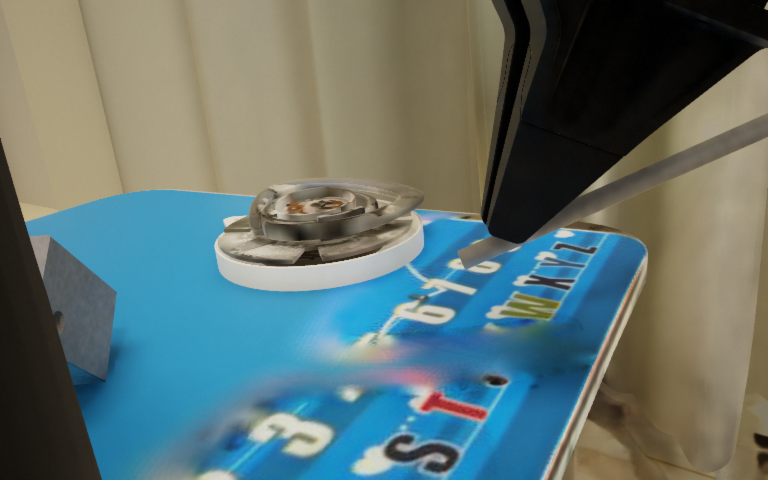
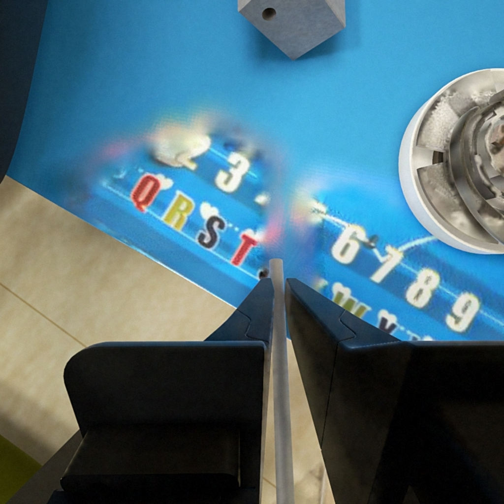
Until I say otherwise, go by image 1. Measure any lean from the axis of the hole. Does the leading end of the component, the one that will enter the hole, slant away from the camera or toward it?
away
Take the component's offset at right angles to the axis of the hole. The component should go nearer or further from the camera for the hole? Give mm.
Further, 4.0 mm.
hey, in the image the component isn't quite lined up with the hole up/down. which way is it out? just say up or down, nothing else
up
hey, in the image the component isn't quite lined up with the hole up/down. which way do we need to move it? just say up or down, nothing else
down
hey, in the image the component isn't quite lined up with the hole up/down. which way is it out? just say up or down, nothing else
up
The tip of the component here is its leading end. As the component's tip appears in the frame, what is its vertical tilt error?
Tip tilted down
